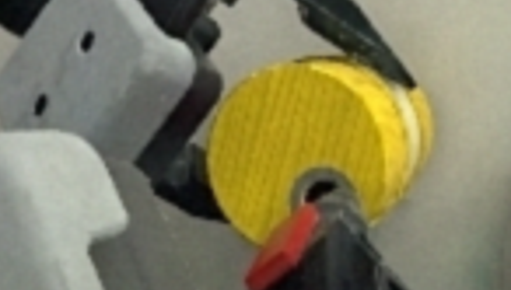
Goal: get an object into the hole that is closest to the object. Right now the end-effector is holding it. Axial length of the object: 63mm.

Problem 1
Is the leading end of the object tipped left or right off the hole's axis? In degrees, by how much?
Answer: Hard to tell from this view: probably between 14° left and 36° right. I'd look again from closer, or from another side.
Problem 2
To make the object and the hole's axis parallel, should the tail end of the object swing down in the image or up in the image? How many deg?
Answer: Can't tell exactly from this view: somewhere between 39° up and 8° down. I'd look again from closer, or from another side.
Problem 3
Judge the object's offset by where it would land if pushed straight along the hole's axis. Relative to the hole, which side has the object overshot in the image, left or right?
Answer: Right
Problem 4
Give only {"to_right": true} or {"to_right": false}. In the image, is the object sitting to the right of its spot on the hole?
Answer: {"to_right": true}
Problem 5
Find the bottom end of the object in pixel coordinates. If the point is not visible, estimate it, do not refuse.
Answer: (345, 202)
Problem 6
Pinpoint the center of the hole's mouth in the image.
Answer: (323, 202)
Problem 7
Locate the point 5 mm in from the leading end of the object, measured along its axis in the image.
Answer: (342, 208)
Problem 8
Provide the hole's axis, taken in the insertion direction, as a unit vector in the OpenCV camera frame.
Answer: [0.25, 0.06, 0.97]
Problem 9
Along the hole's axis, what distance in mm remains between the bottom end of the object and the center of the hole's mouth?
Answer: Unclear from this far: probably 0 to 12 mm. A closer look would help.
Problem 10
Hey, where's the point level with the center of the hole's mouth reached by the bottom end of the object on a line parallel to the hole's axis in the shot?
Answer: (348, 200)
